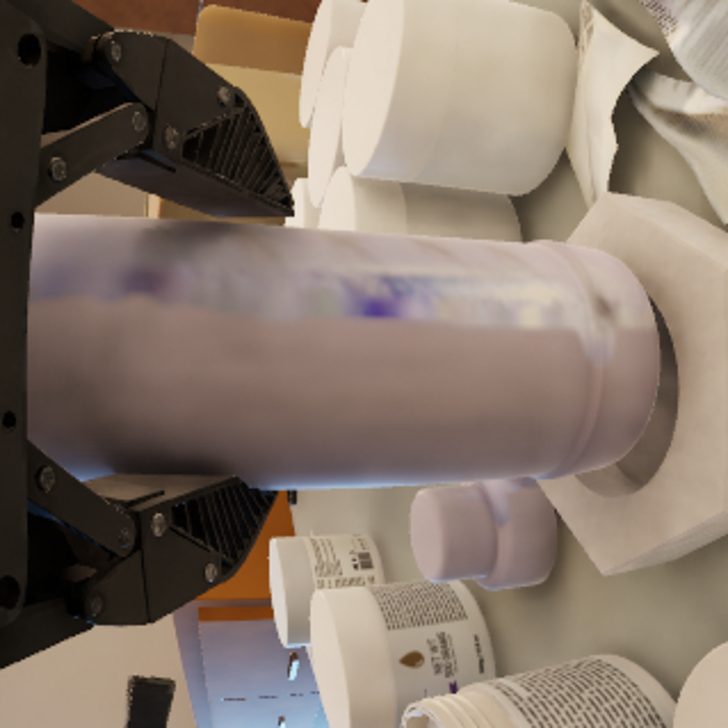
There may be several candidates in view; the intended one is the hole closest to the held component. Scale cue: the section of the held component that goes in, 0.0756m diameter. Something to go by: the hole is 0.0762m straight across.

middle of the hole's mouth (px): x=604, y=386
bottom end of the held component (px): x=597, y=359

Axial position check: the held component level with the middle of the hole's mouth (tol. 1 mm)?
no
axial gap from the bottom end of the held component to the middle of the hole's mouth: 3.3 mm
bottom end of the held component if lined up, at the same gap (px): x=596, y=386
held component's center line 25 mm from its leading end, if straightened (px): x=532, y=359
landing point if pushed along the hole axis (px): x=605, y=358

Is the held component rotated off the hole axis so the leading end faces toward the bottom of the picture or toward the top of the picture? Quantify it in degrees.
0°
